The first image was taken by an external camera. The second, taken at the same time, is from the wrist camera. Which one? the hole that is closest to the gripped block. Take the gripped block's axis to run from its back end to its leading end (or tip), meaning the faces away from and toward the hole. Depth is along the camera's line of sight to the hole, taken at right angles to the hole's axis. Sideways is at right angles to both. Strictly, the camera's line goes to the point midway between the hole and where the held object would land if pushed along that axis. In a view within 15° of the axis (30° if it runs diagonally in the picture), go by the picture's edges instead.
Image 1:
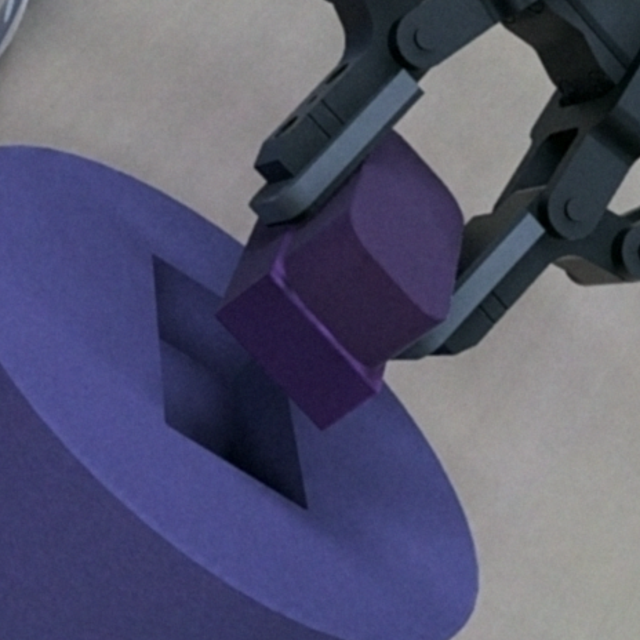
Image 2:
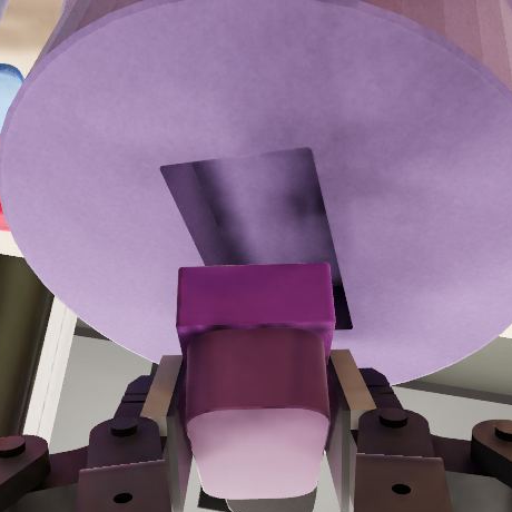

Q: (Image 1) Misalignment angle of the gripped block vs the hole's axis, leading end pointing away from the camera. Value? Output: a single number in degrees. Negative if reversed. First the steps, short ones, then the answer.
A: If it were straight, the gripped block would be seen about 70° from end-on
It's seen about 66° from end-on
Its back end leans 70 - 66 = 4° closer to the camera, so its leading end points farther from the camera
=> 4
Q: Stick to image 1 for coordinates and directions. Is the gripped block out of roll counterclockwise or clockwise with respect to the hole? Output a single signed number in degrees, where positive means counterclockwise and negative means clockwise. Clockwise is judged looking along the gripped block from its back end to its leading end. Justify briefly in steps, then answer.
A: Across its leading end, its midline runs from (241, 248) to (343, 358)
Matched to the hole, that would run from (240, 258) to (344, 348)
So it's rolled about 14° clockwise
=> -14
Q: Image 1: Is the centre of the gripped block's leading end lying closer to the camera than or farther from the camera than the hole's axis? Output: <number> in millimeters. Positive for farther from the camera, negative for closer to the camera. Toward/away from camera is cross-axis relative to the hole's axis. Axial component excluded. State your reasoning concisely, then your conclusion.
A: Image 1: leading end at (293, 304), hole at (225, 374)
Image 2: leading end at (255, 337), hole at (267, 257)
Let g be the gap along the axis, d the offset away from image 1's camera, and s the offset to the right in image 1
s ≈ 0.6 mm
In image 1 it looks 20.0 mm out along the axis: 0.92 g + 0.4 d = 20.0
In image 2 it looks 20.0 mm out along the axis: 0.75 g - 0.66 d + 0.06 s = 20.0
Solving: g = 23.4 mm, d = -3.7 mm
=> -3.7
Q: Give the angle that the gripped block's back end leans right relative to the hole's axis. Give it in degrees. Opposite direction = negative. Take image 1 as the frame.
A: 10
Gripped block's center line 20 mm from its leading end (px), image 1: (366, 249)
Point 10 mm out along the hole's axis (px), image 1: (254, 341)
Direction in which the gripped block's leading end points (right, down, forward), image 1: [-0.71, 0.57, 0.42]
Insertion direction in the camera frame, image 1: [-0.61, 0.71, 0.36]
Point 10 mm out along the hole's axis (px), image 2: (262, 286)
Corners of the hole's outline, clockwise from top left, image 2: (158, 165), (310, 146), (353, 329), (236, 334)
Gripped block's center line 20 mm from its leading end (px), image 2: (257, 411)
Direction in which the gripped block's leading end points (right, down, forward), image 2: [-0.02, -0.86, 0.51]
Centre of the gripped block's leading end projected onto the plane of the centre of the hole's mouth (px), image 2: (266, 266)
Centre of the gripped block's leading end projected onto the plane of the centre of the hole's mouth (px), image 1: (222, 381)
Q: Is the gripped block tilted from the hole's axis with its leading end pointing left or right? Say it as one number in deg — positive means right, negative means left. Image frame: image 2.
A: -10
